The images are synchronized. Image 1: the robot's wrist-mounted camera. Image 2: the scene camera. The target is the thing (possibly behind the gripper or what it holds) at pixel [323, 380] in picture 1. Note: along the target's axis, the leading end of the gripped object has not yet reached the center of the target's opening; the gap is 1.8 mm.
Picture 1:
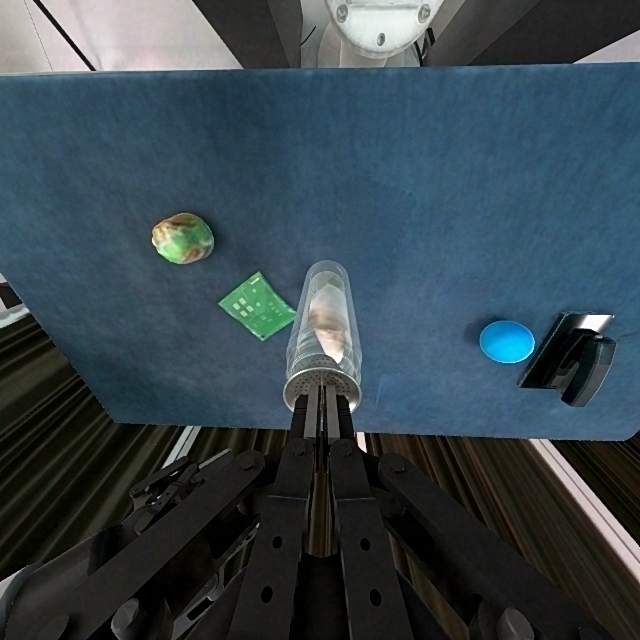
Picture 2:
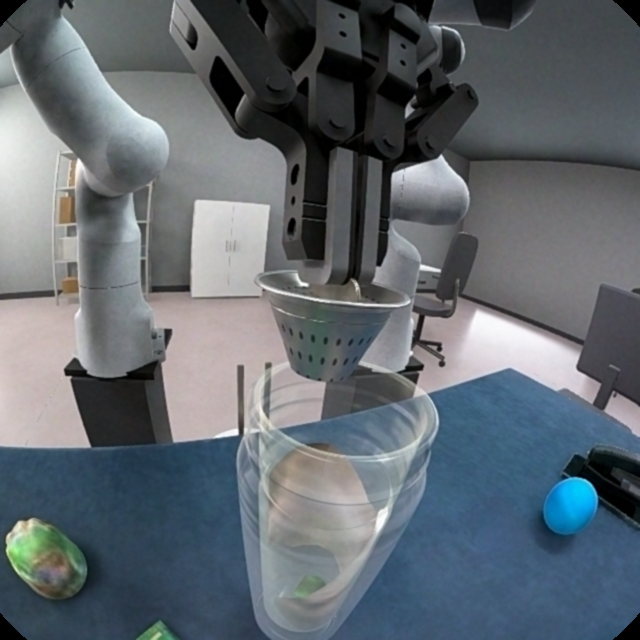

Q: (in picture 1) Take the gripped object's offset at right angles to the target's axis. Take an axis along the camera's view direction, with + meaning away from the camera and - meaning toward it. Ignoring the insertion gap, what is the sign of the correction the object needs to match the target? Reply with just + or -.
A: +

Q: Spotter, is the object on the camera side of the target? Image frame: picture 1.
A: Yes
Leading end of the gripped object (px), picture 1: (322, 365)
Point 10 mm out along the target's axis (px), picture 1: (322, 390)
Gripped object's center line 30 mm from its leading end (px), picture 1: (322, 401)
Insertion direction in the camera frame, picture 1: [0.04, -0.51, 0.86]
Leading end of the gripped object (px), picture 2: (320, 366)
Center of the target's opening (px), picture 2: (345, 396)
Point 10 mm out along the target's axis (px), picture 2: (351, 365)
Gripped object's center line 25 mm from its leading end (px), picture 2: (331, 291)
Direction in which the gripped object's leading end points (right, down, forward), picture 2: [-0.13, 0.95, 0.28]
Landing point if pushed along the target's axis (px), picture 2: (320, 371)
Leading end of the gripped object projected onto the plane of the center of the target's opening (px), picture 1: (322, 364)

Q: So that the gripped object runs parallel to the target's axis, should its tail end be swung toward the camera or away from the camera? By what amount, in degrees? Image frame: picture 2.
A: Toward, 1°
